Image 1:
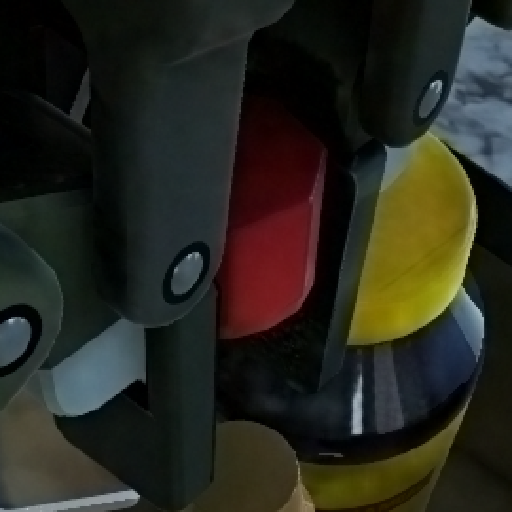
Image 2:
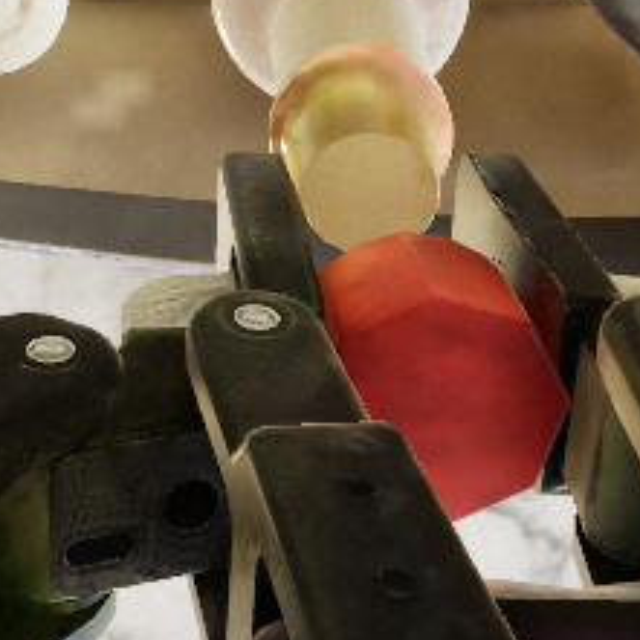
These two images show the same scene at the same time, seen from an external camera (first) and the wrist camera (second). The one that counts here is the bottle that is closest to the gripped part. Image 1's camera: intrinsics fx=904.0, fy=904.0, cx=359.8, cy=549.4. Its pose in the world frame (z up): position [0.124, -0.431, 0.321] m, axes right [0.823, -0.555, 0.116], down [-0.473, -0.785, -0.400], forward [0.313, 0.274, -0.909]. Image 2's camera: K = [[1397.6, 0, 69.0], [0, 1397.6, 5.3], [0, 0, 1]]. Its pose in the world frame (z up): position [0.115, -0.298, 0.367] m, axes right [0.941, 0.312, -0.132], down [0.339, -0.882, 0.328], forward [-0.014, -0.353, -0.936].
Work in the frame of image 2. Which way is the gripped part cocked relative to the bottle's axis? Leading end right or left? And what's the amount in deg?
Left, 8°
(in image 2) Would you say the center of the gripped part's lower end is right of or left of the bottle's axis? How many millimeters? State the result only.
Right, 1.6 mm
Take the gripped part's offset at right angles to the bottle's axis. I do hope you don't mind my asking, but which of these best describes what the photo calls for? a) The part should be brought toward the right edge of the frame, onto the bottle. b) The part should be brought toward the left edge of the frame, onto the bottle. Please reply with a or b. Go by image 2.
b
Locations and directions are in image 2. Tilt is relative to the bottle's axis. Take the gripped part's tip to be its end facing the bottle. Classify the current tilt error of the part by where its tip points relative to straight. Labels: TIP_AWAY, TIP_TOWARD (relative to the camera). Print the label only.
TIP_AWAY
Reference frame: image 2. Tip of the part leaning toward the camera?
No
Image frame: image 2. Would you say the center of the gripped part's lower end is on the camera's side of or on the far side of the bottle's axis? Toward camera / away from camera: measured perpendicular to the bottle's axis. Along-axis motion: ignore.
Camera's side
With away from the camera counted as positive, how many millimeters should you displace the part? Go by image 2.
4.5 mm
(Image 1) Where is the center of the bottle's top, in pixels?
[240, 469]
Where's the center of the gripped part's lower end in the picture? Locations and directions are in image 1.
[210, 265]
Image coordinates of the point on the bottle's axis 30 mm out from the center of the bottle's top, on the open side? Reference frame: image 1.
[239, 354]
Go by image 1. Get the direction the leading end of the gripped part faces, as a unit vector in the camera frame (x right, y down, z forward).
[-0.13, 0.53, 0.84]
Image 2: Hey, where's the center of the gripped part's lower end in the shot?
[406, 337]
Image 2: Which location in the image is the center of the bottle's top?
[369, 194]
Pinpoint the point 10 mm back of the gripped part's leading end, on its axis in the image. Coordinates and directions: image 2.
[429, 388]
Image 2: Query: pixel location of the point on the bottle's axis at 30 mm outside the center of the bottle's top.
[388, 315]
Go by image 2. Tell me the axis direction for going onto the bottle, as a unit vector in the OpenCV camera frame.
[0.13, -0.33, 0.94]
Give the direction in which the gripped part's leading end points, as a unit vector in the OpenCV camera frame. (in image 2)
[0.01, -0.26, 0.97]
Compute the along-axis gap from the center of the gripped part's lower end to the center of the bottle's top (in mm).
42.0 mm
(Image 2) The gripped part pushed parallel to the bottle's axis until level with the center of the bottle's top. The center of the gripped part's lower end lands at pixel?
[376, 162]
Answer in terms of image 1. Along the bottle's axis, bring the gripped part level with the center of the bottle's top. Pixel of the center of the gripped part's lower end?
[219, 449]
